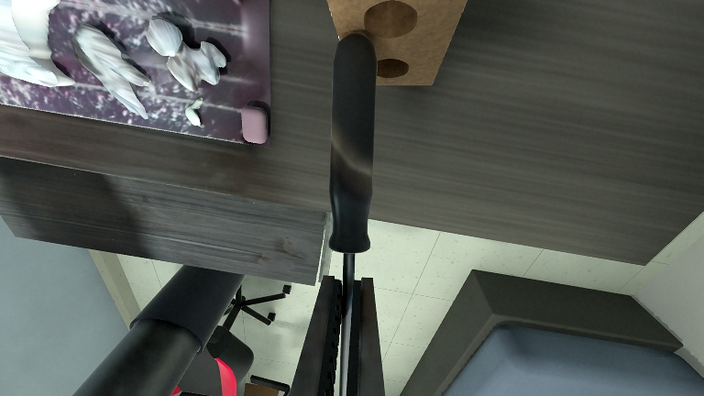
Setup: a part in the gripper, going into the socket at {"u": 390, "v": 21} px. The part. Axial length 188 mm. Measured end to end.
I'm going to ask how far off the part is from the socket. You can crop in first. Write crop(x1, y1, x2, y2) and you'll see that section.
crop(250, 0, 480, 230)
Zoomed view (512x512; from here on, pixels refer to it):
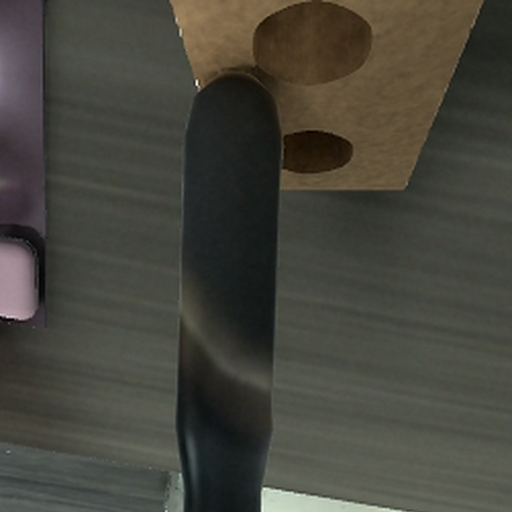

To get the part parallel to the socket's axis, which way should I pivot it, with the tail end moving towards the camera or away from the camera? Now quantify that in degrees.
0.1° towards

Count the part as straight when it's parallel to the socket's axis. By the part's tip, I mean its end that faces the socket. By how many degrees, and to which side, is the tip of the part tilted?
1.8° to the left

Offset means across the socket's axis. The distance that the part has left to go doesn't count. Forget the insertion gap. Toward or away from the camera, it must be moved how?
Toward the camera

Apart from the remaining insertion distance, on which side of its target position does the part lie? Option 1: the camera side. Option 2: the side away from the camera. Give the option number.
2

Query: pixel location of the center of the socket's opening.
(311, 47)

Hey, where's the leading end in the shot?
(235, 82)

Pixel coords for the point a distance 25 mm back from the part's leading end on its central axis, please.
(231, 219)

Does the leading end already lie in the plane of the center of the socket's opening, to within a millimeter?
Yes

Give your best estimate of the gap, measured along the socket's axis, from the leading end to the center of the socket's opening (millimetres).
0

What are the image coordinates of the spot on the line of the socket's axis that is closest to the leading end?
(311, 50)

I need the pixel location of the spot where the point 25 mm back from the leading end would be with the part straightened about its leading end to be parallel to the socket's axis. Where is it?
(226, 219)

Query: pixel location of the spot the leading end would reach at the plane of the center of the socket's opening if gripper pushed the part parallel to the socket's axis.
(235, 80)
